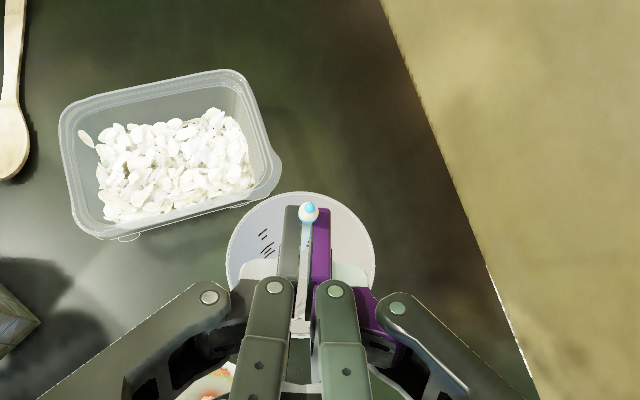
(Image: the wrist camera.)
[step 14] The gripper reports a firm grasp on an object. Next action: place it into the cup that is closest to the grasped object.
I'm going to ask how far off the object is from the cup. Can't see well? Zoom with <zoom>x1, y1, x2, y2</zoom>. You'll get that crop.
<zoom>190, 30, 490, 330</zoom>
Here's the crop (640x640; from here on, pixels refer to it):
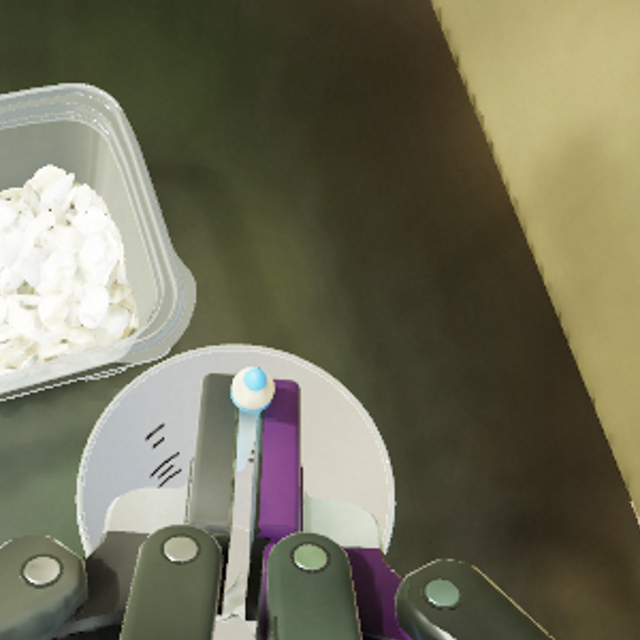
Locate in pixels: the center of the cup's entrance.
(237, 491)
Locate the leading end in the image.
(235, 461)
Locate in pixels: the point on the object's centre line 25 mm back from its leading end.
(236, 454)
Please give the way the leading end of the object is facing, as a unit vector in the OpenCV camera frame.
[-0.06, 0.16, 0.98]
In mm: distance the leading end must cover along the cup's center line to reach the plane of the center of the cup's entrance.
Can't tell exactly from nearly end-on: probably 0 to 29 mm. A side view would settle it.
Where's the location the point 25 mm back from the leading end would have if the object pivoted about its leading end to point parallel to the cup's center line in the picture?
(238, 437)
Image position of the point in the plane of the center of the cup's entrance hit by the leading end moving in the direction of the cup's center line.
(235, 461)
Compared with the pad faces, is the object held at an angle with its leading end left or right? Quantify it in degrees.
0 degrees
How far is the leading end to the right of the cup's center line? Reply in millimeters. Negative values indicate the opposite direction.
-1.8
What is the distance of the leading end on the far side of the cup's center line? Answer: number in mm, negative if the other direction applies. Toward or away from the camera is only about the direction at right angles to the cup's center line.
9.5
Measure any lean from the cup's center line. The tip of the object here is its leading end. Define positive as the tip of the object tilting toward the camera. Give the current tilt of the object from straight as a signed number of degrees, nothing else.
-12
